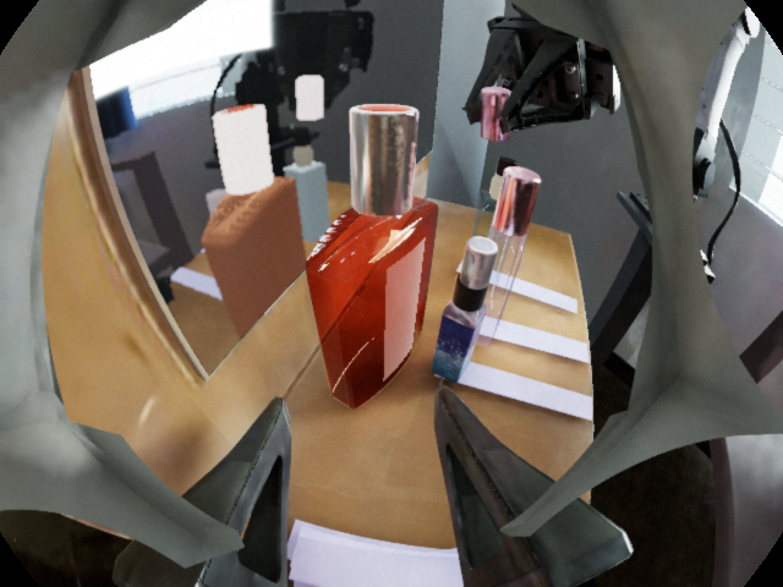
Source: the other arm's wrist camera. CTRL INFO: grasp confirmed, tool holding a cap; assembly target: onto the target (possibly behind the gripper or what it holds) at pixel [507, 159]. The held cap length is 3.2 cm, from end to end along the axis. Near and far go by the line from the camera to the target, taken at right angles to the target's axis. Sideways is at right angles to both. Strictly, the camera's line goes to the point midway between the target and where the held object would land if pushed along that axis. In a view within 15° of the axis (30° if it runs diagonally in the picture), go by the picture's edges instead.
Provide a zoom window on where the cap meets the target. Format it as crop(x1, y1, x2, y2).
crop(440, 60, 570, 190)
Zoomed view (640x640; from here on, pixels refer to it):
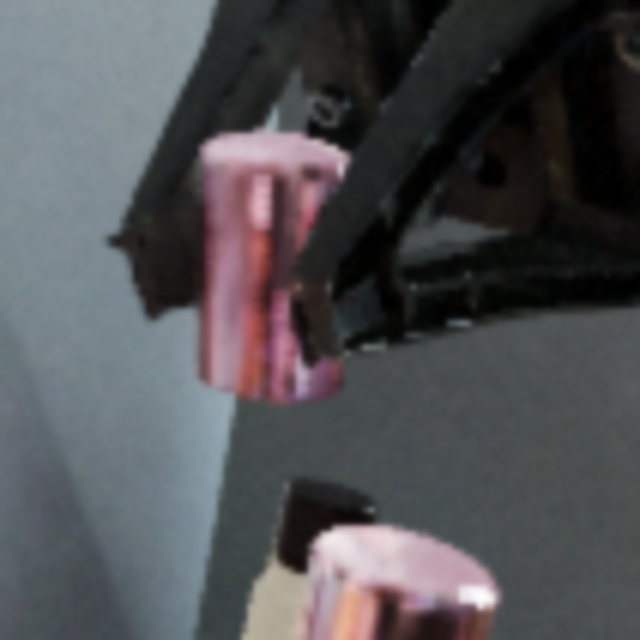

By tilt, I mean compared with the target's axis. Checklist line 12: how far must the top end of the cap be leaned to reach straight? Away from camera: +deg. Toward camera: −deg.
7.2°

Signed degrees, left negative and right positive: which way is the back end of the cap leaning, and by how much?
-5.5°

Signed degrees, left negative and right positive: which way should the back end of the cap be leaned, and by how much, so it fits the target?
+5.5°
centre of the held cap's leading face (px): (268, 378)
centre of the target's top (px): (332, 493)
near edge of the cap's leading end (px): (263, 401)
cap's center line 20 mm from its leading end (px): (274, 229)
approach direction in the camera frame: [-0.04, 0.75, 0.66]
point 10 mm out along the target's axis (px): (346, 421)
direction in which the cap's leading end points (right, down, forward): [0.09, 0.69, 0.72]
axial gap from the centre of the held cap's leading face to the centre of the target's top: 14 mm
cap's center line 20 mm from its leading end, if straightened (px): (291, 229)
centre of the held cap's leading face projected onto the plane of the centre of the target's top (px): (251, 478)
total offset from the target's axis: 11 mm
